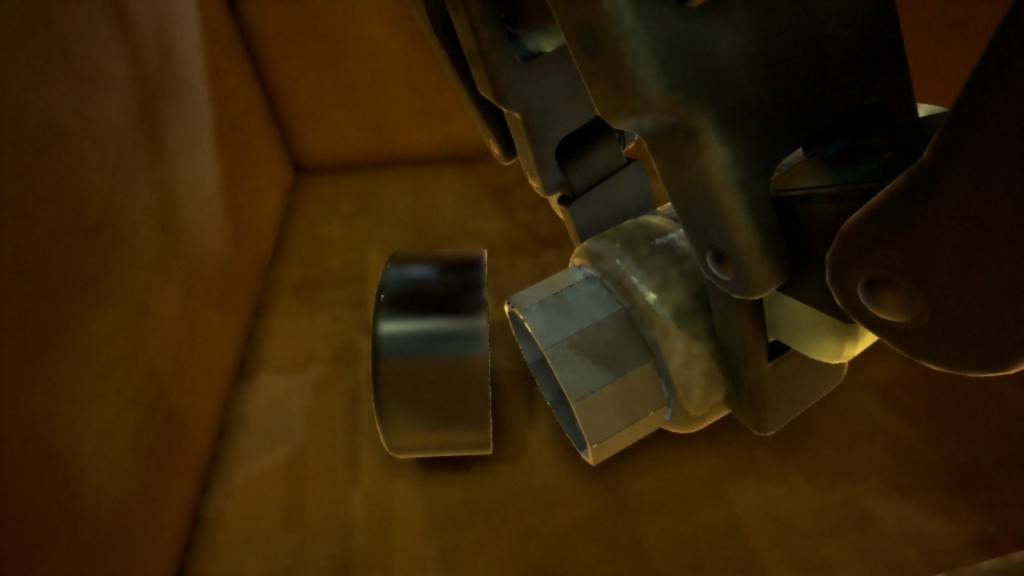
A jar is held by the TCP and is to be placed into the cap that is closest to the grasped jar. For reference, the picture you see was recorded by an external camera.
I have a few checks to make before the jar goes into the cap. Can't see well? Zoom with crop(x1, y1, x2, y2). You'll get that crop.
crop(430, 120, 880, 570)
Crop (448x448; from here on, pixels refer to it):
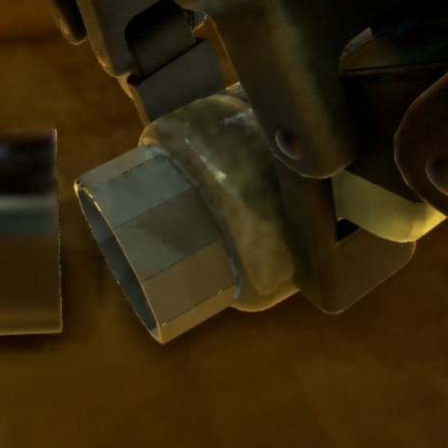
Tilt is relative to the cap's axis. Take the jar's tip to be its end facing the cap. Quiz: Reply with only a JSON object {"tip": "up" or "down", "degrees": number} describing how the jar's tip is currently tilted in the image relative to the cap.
{"tip": "down", "degrees": 25}
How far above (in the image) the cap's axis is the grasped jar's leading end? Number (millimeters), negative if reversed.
-7.3
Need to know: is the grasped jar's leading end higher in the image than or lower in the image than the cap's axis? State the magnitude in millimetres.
lower, 7.3 mm
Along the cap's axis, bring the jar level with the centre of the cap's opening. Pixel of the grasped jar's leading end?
(59, 260)
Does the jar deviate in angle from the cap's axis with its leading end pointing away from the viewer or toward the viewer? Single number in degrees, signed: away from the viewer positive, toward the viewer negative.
-1
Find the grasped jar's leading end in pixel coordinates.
(114, 258)
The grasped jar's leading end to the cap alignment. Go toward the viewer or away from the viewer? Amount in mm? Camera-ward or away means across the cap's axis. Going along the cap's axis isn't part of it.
Unclear from this view: somewhere between 10.0 mm toward and 13.0 mm away. A closer look or another angle would help.
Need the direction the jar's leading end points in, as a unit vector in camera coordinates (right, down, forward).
[-0.89, 0.44, -0.14]
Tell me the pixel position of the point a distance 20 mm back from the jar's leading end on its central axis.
(193, 215)
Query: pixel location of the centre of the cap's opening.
(58, 226)
